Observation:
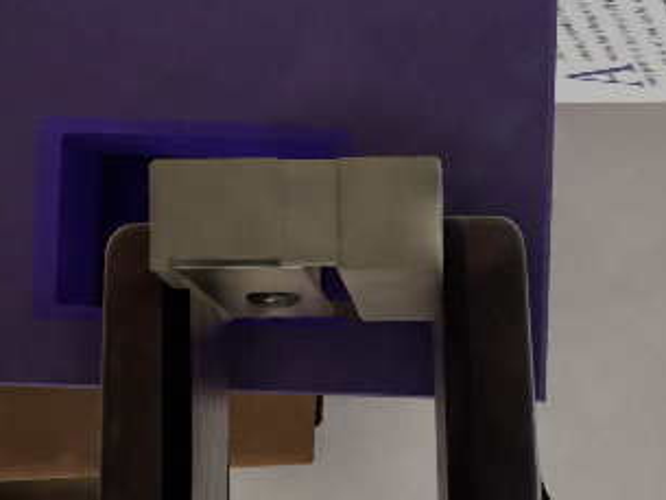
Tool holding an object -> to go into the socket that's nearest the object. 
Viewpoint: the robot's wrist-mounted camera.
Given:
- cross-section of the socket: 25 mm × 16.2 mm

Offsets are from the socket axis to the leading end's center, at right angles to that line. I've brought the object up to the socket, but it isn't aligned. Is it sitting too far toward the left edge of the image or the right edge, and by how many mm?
The right edge, 13 mm

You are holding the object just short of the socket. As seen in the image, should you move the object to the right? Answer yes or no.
No

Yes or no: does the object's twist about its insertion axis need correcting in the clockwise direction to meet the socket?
Yes

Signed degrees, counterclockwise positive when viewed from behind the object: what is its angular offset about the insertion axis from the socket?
+2

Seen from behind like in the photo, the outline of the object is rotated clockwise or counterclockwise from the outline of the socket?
counterclockwise

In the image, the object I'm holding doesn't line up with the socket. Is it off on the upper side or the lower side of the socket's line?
lower
